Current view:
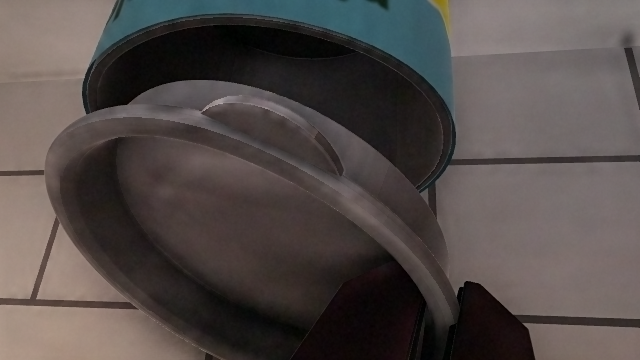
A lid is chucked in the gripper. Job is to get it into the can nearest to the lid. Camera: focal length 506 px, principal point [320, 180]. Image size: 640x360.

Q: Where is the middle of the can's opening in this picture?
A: [270, 148]
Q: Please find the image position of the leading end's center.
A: [269, 230]
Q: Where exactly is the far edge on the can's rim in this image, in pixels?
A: [262, 213]
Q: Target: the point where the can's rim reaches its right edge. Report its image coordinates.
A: [433, 172]
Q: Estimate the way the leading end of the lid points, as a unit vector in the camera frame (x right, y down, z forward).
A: [0.35, -0.69, 0.63]
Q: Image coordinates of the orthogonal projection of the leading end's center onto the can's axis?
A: [259, 228]
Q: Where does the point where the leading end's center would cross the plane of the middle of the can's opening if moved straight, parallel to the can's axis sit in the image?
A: [280, 150]
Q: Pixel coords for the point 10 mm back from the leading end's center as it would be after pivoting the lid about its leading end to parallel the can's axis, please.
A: [261, 289]
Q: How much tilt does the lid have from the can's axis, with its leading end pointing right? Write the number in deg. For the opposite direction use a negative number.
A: 18
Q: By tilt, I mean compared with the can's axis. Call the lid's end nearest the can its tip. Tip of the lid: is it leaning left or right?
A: Right.
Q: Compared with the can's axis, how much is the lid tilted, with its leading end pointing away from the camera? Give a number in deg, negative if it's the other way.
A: 12
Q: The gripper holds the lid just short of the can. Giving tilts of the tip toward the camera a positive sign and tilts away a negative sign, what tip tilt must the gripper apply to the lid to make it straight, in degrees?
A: +12°
